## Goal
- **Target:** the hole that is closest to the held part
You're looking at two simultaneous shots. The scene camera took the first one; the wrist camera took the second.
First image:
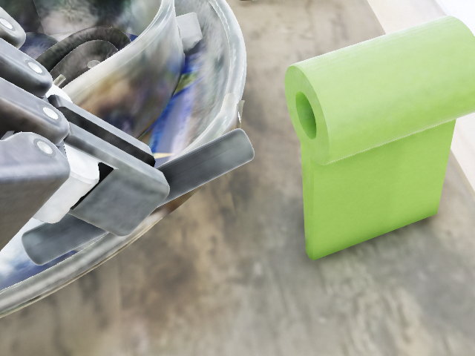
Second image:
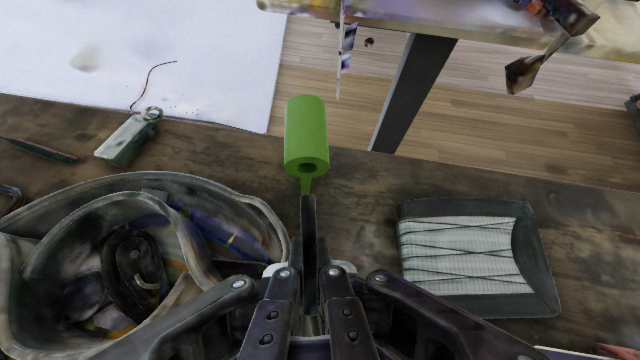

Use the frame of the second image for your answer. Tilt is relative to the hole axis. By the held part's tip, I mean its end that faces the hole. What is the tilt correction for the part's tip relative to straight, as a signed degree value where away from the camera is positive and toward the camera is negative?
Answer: +10°

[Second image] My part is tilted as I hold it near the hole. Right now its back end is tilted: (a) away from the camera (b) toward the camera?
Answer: a

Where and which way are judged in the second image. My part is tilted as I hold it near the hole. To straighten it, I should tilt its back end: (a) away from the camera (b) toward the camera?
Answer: b

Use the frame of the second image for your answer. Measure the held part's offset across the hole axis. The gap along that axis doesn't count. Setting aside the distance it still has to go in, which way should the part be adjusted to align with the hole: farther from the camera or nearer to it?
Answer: Nearer

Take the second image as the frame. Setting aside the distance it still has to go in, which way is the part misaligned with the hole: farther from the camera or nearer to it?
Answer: Farther
